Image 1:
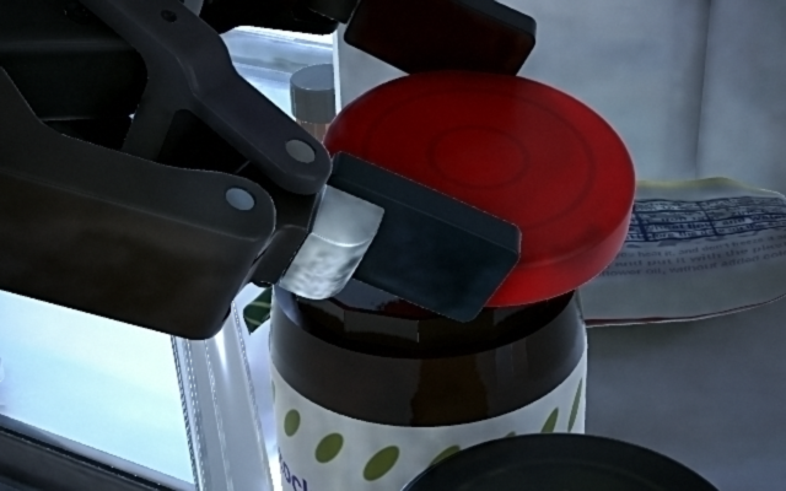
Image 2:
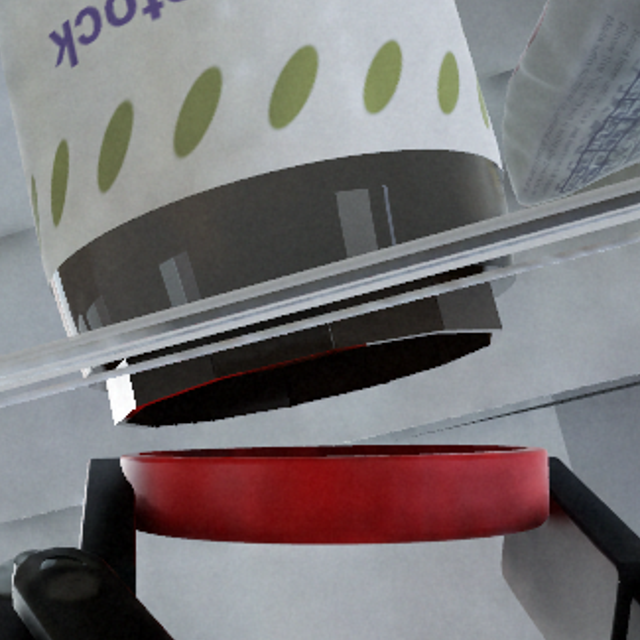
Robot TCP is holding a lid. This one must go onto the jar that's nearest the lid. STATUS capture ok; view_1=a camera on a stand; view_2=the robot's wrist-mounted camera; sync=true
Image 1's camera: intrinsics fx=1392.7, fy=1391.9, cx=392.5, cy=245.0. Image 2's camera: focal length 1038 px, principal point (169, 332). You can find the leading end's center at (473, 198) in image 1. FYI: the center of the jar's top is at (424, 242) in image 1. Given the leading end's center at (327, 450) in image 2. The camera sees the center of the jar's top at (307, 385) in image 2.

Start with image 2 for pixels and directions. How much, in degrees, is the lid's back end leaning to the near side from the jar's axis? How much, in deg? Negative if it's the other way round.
-4
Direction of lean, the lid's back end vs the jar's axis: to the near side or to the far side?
Far side
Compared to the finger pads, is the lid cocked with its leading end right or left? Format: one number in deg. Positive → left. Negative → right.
1
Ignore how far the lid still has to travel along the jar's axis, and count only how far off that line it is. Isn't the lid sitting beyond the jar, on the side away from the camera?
Yes
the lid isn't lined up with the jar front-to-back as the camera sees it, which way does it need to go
forward, toward the camera
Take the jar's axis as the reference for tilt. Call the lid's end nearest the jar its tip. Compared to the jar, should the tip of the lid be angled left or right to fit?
Left.
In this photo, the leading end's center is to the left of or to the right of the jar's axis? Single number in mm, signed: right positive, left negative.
0.7
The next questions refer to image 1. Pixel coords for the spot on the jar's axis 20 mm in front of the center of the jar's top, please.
(421, 157)
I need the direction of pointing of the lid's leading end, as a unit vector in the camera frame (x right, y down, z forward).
[-0.06, 0.74, 0.67]
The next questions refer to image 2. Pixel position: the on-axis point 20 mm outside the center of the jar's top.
(338, 521)
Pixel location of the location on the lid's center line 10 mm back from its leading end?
(329, 515)
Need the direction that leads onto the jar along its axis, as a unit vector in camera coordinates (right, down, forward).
[-0.20, -0.96, 0.19]
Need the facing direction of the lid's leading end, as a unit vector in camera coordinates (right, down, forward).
[-0.02, -1.00, 0.09]
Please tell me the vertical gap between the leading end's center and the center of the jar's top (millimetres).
9.3
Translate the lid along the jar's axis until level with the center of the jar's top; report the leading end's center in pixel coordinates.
(313, 391)
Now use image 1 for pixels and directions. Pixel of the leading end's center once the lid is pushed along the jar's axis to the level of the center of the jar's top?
(473, 237)
